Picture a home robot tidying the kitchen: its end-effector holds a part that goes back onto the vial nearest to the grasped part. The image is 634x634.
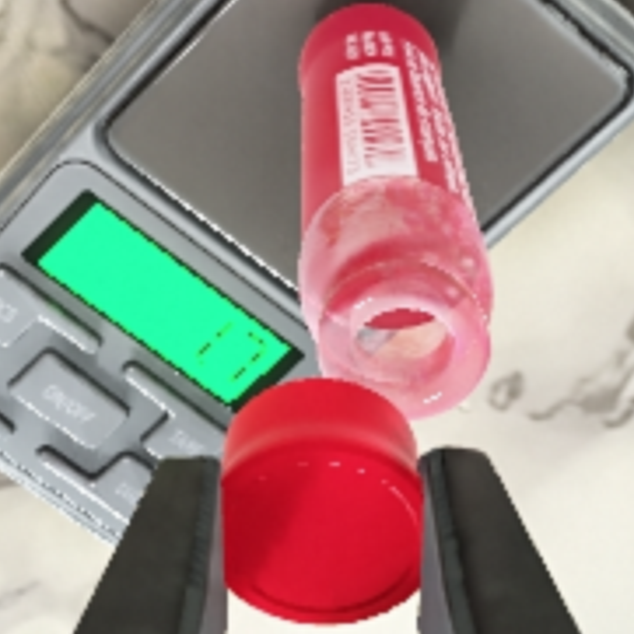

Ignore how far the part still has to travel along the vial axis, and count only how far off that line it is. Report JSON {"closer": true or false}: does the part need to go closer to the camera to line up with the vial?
{"closer": true}
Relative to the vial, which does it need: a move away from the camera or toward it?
toward
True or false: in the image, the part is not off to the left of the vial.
False
